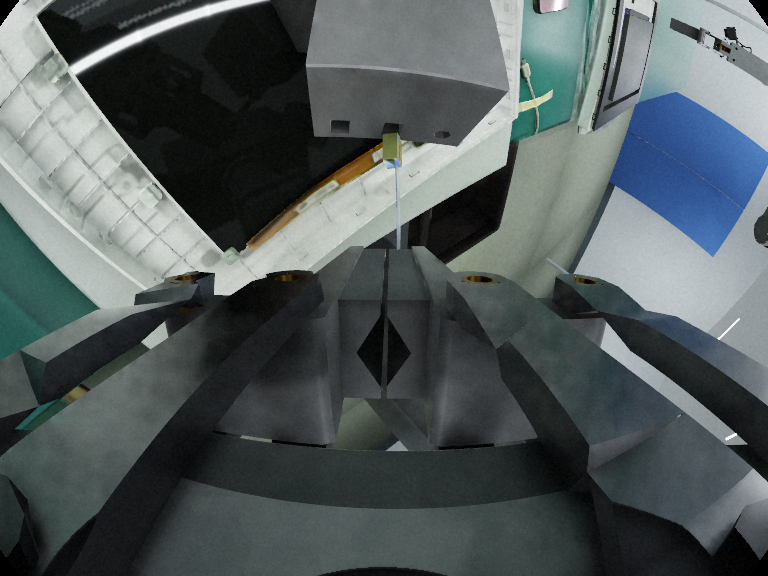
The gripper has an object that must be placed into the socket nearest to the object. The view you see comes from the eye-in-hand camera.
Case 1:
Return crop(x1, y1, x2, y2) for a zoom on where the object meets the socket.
crop(290, 80, 420, 210)
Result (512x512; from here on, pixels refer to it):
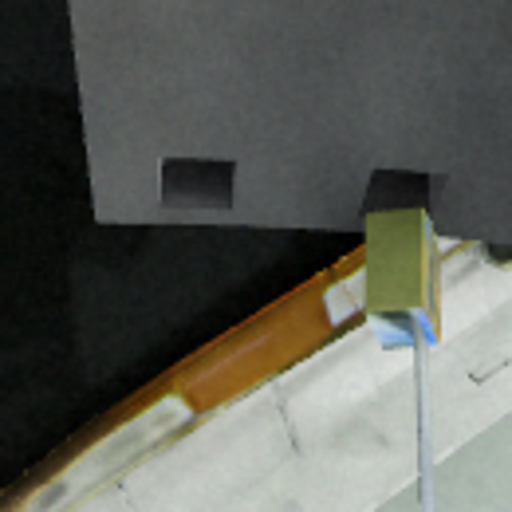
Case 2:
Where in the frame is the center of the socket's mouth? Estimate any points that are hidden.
[402, 195]
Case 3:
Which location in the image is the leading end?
[404, 228]
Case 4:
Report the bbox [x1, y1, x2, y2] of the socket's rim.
[357, 168, 450, 221]
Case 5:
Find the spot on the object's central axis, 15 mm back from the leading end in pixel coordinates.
[403, 365]
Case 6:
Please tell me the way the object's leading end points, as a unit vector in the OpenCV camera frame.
[0.01, -1.00, 0.08]
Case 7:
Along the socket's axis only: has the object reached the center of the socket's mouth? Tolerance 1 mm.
Yes
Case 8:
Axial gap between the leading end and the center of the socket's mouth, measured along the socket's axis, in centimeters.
0.06 cm
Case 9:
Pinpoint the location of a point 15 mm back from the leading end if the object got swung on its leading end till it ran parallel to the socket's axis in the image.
[404, 370]
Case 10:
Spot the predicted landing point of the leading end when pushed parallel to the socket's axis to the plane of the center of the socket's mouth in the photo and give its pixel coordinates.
[404, 223]
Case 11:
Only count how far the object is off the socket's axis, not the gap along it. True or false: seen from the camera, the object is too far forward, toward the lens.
False
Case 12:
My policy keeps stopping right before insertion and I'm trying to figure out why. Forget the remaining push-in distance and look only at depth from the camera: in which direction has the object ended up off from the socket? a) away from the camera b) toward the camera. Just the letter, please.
a
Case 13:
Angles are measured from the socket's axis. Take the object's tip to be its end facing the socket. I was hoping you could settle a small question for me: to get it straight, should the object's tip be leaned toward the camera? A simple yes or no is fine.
Yes
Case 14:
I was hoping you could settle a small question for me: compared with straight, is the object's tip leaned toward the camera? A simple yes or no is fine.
No
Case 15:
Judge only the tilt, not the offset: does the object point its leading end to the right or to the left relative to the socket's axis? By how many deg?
Right, 0.1°
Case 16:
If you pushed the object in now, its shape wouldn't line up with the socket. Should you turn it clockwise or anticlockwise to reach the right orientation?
Turn it clockwise.
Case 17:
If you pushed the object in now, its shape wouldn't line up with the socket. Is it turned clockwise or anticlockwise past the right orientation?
It's turned anticlockwise past it.
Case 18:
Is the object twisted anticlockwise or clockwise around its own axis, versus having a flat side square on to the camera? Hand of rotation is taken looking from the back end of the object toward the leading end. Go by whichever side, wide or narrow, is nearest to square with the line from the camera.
Anticlockwise
